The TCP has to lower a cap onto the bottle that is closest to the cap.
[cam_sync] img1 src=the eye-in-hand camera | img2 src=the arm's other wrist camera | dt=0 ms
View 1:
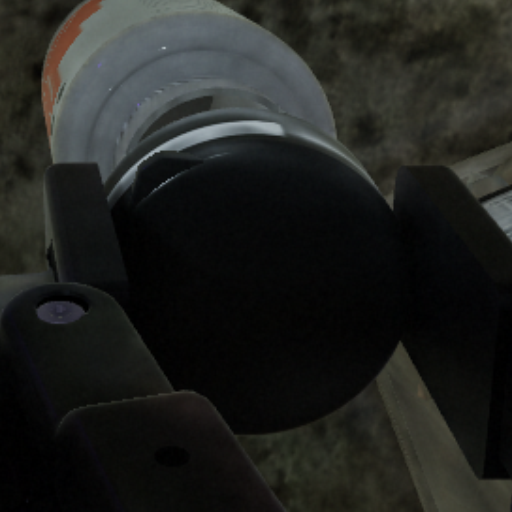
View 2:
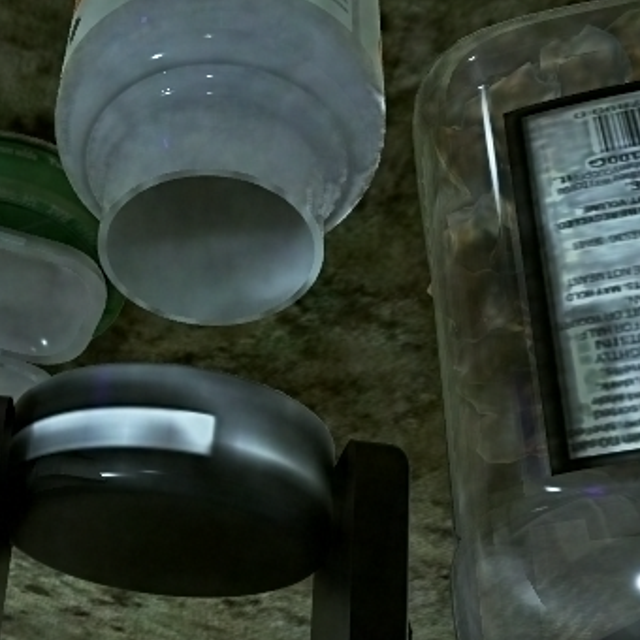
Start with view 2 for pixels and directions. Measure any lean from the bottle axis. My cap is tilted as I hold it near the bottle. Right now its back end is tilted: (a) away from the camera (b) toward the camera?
a
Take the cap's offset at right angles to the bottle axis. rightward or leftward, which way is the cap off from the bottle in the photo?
leftward
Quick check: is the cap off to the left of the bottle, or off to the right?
It's off to the left.
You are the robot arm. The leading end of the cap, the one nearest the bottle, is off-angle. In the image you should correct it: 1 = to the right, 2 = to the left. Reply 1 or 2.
2
